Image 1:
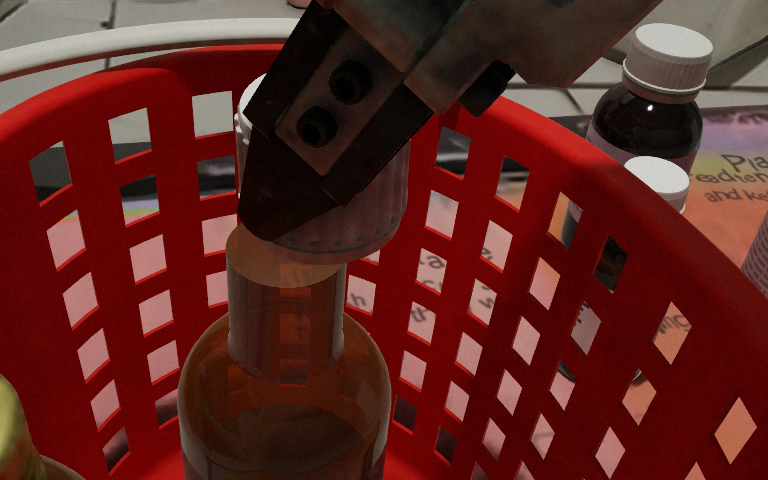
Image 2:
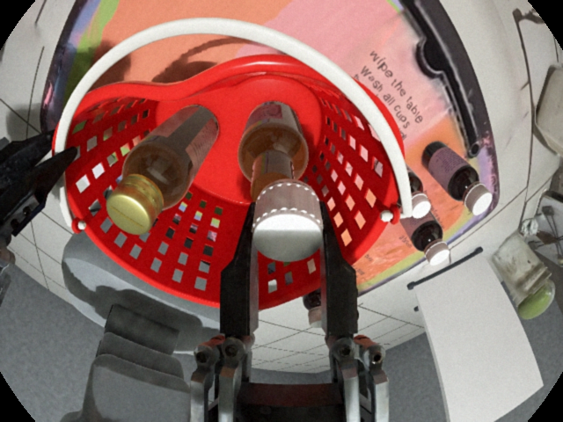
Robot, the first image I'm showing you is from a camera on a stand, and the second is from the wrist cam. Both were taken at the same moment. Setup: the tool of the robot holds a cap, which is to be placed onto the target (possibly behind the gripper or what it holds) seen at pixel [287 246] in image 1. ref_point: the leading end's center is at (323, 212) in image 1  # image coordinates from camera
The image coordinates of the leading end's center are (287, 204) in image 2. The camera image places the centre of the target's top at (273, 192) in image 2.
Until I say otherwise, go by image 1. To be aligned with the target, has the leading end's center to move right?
no
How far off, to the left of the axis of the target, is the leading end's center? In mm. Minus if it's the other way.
-7.0
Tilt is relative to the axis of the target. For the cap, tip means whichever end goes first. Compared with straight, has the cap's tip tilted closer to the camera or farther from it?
Farther from the camera.
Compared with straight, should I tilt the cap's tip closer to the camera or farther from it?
Closer to the camera.
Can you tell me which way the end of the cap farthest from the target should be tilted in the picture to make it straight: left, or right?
Right
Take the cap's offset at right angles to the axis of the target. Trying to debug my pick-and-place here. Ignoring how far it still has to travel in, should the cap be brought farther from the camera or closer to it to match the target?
Closer
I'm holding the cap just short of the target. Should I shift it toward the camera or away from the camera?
I should shift it toward the camera.
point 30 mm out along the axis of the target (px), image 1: (289, 115)
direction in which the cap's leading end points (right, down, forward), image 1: [-0.05, 0.74, 0.67]
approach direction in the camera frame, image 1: [-0.08, 0.78, 0.63]
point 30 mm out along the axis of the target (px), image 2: (273, 234)
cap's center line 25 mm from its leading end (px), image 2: (287, 240)
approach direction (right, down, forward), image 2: [-0.03, -0.64, 0.76]
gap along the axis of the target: 5.6 mm
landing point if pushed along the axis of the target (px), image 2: (287, 197)
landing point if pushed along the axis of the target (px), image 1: (322, 234)
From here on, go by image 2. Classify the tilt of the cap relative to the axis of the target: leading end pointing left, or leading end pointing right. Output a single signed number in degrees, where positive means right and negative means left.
3.5
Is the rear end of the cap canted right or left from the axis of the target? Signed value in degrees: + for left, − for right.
3.5
